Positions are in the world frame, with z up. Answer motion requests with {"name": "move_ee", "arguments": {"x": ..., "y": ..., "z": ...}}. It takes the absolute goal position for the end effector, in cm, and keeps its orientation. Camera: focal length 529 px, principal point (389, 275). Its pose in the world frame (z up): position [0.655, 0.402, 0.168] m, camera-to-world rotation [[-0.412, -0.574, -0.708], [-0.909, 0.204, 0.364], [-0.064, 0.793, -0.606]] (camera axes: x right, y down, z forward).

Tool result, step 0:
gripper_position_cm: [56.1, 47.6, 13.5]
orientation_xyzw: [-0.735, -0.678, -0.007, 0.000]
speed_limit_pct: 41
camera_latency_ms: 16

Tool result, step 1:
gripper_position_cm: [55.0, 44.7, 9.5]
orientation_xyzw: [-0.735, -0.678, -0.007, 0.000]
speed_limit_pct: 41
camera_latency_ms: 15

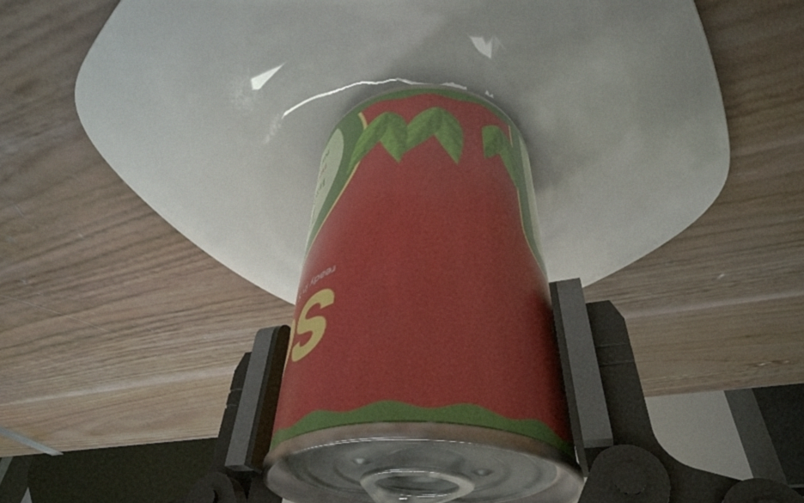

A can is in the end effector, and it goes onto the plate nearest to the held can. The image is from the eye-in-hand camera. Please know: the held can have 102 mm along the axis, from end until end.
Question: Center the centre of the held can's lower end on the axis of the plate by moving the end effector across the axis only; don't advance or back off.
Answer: {"name": "move_ee", "arguments": {"x": 53.1, "y": 46.3, "z": 9.5}}
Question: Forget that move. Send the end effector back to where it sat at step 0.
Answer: {"name": "move_ee", "arguments": {"x": 56.1, "y": 47.6, "z": 13.5}}
